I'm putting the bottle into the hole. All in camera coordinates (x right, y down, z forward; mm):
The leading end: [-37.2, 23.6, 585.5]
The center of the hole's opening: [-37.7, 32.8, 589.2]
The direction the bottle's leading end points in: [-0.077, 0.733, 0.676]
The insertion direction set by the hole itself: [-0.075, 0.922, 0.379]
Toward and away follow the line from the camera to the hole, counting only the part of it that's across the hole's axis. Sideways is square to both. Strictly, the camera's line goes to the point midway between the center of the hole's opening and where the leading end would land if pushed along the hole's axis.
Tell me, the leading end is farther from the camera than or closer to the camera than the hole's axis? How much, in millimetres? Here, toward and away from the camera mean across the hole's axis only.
0.2 mm farther
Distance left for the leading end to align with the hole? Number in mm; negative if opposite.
-0.2
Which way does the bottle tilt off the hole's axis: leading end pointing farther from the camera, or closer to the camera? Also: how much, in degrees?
20° farther
